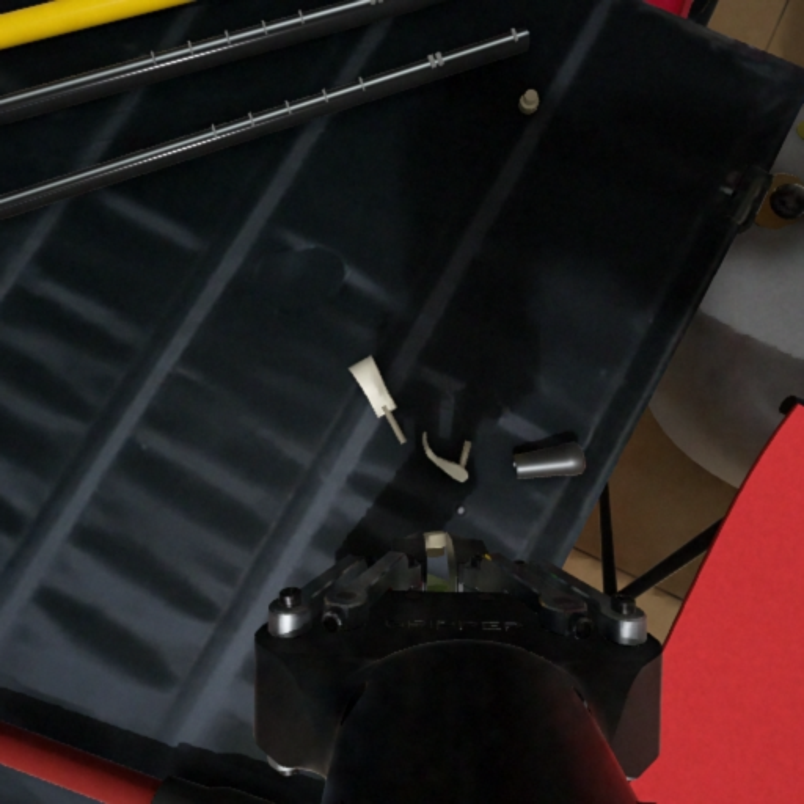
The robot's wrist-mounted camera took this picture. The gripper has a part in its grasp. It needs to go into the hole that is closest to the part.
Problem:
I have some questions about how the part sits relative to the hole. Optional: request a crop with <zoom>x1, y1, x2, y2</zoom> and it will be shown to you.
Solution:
<zoom>360, 470, 520, 630</zoom>
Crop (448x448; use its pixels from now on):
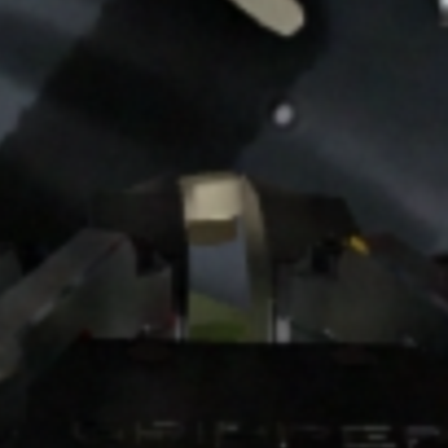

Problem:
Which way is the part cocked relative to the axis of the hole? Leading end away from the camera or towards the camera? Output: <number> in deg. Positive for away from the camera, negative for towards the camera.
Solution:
-2

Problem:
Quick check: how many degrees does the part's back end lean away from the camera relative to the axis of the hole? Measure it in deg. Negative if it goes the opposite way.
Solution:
+2

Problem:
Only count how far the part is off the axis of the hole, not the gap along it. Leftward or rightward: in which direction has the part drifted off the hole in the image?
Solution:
Rightward

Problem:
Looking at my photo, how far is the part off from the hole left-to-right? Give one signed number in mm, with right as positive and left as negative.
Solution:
+2.7 mm

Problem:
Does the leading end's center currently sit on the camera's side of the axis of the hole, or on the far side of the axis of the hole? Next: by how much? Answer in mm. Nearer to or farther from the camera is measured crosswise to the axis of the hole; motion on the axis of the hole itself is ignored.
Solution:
Unclear from this view: probably between 1.0 mm to the far side and 12.0 mm to the far side. A closer look or another angle would help.
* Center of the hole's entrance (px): (207, 334)
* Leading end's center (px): (212, 241)
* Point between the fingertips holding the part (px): (206, 185)
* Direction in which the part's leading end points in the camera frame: [0.11, 0.98, -0.15]
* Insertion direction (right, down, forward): [0.12, 0.99, -0.12]
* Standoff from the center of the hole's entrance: 12.3 mm
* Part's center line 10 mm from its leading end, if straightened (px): (204, 178)
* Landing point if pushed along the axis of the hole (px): (222, 319)
